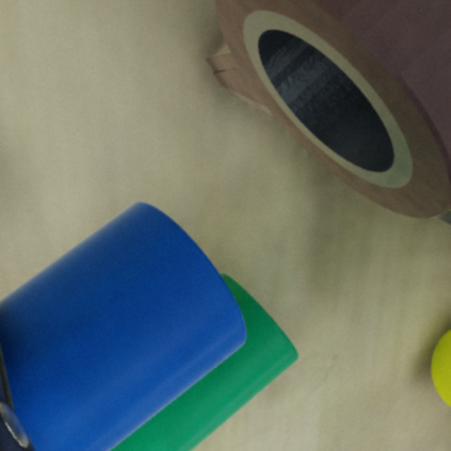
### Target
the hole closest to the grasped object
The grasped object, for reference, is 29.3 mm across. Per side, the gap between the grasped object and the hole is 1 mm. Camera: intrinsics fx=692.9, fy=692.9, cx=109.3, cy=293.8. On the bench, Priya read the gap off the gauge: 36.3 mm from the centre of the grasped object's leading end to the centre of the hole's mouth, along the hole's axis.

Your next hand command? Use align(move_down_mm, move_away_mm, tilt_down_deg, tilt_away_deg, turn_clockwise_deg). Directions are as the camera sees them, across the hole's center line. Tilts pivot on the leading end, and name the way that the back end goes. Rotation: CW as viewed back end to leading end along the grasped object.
align(-5.5, 5.5, 6, 12, 0)
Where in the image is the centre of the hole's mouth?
[322, 103]
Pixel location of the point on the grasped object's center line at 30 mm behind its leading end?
[42, 384]
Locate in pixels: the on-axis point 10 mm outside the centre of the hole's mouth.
[279, 144]
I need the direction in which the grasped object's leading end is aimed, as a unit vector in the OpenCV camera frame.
[0.79, -0.59, 0.15]
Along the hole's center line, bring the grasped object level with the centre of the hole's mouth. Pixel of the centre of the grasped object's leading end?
[354, 119]
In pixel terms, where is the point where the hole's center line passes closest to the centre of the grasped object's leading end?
[165, 250]
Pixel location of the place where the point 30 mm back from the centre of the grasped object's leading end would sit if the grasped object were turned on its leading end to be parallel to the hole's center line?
[57, 395]
